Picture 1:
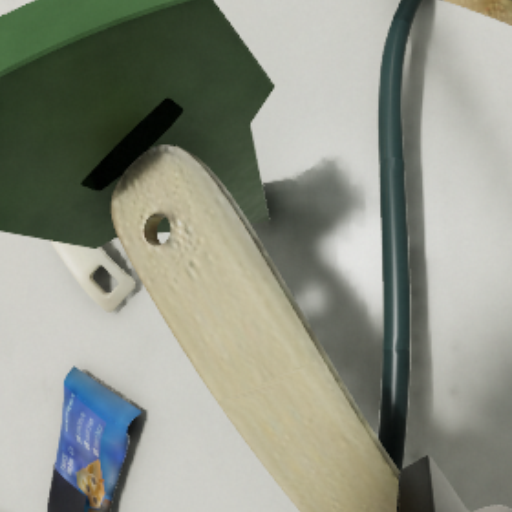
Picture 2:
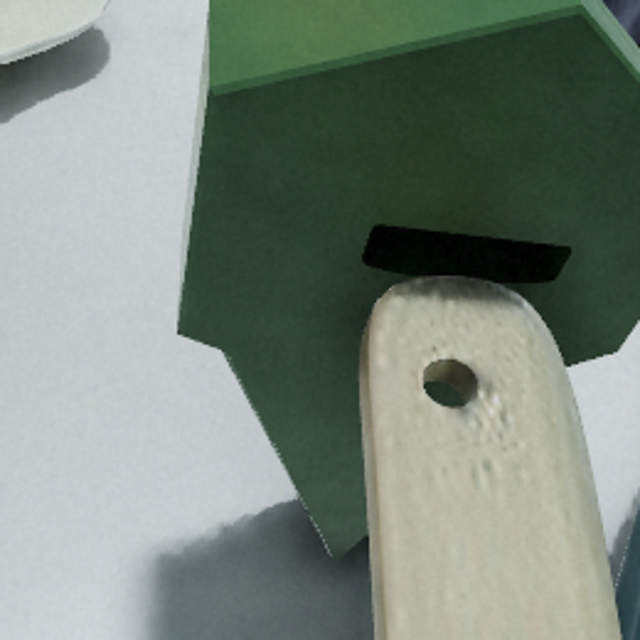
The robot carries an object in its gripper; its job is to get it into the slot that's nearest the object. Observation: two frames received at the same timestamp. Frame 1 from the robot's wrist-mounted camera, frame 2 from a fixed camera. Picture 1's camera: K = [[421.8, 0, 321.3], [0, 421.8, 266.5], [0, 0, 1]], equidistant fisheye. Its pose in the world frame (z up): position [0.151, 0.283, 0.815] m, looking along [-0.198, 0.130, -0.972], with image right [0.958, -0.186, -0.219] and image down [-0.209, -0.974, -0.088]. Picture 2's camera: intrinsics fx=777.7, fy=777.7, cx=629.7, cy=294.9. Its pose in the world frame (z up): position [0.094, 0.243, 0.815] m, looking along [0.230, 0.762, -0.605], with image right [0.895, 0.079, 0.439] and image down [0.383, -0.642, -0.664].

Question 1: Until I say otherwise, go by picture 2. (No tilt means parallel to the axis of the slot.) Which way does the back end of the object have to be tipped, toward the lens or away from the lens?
Toward the lens
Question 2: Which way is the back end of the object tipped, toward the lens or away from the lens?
Away from the lens
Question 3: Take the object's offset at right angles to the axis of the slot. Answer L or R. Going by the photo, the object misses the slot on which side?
L
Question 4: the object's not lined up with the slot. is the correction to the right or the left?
to the right
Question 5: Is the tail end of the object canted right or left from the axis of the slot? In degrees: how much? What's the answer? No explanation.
left, 4°
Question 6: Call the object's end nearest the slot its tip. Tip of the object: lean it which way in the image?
Left
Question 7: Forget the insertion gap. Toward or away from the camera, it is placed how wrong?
Too far away from the camera
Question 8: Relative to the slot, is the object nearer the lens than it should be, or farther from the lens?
Farther
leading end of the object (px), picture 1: (140, 162)
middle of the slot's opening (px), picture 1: (132, 147)
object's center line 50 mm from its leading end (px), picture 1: (250, 341)
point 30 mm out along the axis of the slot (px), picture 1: (189, 246)
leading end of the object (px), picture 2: (455, 285)
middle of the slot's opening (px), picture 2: (470, 258)
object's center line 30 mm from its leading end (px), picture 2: (481, 480)
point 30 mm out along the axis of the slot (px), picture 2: (517, 436)
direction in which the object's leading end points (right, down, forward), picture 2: [-0.23, -0.81, 0.55]
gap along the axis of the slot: 2.0 mm
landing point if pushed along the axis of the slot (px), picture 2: (452, 275)
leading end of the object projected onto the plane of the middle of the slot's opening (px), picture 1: (137, 156)
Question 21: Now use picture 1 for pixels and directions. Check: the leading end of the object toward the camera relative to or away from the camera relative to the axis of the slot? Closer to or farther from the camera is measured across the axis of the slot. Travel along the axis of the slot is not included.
away
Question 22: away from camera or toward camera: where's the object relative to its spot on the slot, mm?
away from camera, 4.1 mm
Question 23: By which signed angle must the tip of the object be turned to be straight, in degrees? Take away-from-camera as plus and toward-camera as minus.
+6°
